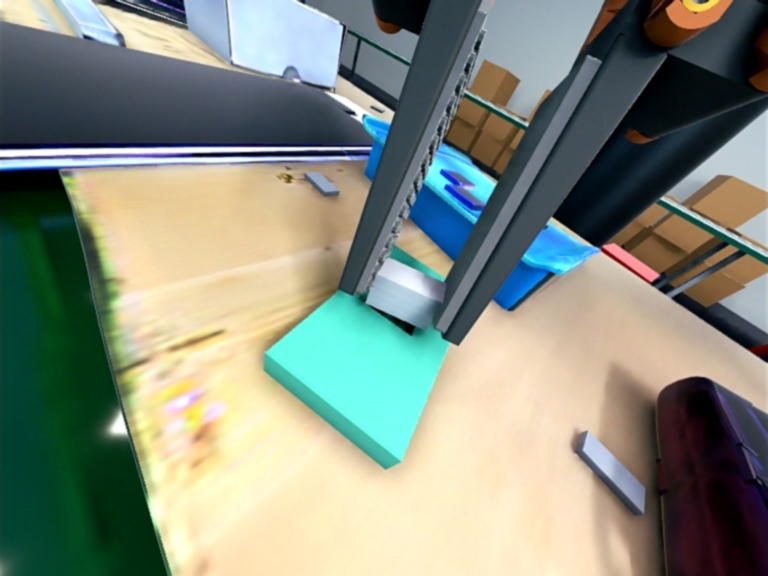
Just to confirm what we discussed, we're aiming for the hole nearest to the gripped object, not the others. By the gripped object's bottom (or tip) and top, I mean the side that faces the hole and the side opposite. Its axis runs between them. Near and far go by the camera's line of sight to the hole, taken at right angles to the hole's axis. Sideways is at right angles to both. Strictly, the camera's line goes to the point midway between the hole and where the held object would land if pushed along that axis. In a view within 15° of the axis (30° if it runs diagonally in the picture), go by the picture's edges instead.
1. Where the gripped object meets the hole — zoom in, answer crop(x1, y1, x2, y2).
crop(330, 250, 450, 370)
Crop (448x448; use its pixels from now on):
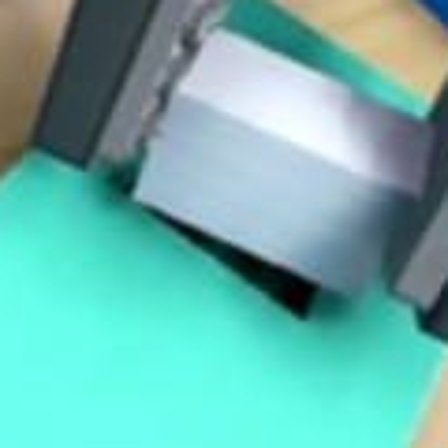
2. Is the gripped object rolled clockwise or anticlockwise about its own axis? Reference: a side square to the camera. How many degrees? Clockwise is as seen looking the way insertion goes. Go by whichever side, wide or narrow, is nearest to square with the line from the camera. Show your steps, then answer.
Across its bottom, its midline runs from (150, 161) to (366, 260)
Square to the camera, that would run from (154, 155) to (364, 267)
So it's rolled about 5° anticlockwise
=> anticlockwise, 5°
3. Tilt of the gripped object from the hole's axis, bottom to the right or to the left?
right
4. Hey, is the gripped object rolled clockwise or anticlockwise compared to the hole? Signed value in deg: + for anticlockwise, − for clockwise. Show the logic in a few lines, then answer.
Across its bottom, its midline runs from (150, 161) to (366, 260)
Matched to the hole, that would run from (160, 148) to (361, 275)
So it's rolled about 12° anticlockwise
=> 12
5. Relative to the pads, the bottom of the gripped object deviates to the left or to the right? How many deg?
0°
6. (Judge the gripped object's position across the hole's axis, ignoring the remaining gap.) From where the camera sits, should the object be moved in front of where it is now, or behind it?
behind
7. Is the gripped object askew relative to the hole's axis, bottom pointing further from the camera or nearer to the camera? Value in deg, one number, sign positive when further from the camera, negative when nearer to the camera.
-2
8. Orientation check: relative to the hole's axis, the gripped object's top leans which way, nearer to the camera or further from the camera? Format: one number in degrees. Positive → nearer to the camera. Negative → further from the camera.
-2
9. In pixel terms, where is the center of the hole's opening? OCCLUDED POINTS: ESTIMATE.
(231, 215)
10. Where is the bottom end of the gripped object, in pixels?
(258, 210)
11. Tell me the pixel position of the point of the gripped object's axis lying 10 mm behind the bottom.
(303, 125)
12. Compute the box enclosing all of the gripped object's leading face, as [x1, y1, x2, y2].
[131, 128, 374, 301]
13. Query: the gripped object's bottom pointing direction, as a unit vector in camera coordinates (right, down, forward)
[-0.31, 0.71, 0.63]
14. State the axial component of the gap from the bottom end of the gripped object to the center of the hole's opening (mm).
4.2 mm
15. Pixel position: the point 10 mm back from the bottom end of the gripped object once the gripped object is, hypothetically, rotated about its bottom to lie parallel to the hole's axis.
(308, 131)
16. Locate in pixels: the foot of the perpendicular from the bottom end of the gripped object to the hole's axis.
(249, 185)
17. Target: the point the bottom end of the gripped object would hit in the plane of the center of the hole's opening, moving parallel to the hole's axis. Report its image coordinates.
(239, 240)
